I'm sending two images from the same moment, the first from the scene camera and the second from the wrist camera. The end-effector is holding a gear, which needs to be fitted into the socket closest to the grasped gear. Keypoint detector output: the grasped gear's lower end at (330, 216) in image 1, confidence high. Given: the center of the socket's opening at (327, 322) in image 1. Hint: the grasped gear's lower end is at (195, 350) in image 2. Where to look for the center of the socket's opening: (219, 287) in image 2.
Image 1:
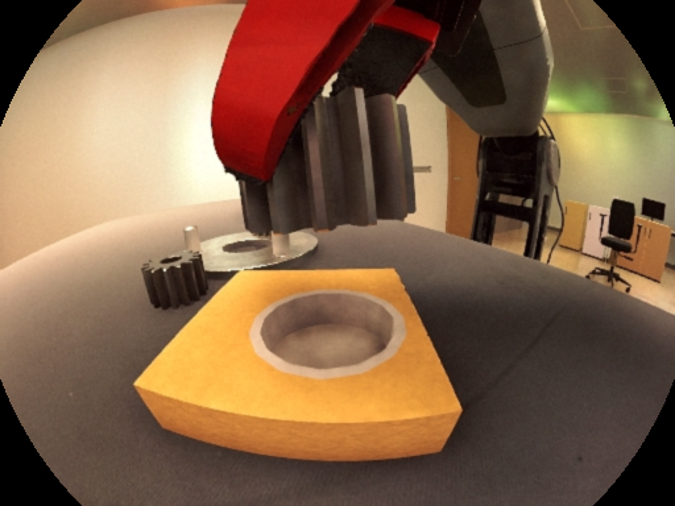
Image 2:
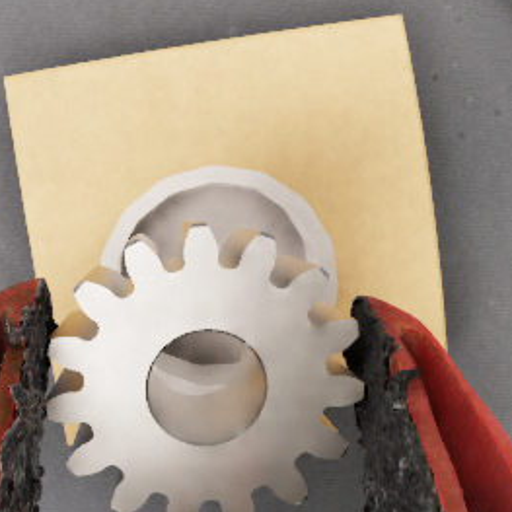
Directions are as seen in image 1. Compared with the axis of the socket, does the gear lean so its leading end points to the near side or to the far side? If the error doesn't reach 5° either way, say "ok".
ok
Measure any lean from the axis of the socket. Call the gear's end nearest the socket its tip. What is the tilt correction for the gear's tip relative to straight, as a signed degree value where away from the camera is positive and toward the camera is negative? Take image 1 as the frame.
+2°
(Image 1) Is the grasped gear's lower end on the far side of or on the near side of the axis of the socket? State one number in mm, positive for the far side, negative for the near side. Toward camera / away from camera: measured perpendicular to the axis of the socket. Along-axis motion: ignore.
-7.1
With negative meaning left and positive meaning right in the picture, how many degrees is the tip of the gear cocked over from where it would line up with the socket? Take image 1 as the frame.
4°
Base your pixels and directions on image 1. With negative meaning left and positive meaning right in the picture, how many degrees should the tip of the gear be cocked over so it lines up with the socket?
-4°
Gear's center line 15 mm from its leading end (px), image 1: (323, 157)
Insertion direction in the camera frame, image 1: [0.03, 0.95, 0.30]
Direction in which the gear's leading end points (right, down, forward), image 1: [0.10, 0.96, 0.26]
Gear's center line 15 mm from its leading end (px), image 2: (201, 371)
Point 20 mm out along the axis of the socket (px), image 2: (227, 307)
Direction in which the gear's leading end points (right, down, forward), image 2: [0.05, 0.07, 1.00]
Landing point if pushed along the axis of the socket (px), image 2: (189, 304)
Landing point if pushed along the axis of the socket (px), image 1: (334, 334)
